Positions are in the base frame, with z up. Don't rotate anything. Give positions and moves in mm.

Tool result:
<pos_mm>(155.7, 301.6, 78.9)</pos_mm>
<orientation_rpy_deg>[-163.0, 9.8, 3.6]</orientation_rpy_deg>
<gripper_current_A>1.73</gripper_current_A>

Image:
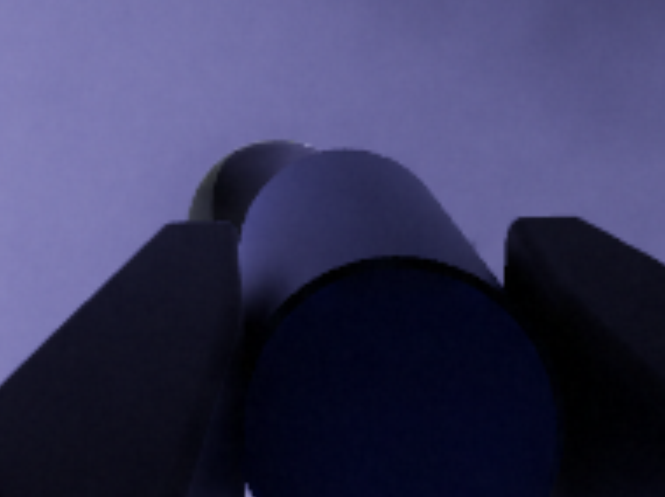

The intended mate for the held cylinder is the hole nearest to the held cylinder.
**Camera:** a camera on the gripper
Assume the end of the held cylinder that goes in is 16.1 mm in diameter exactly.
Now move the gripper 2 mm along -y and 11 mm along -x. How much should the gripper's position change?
(-11.0, -2.0, 0.0)
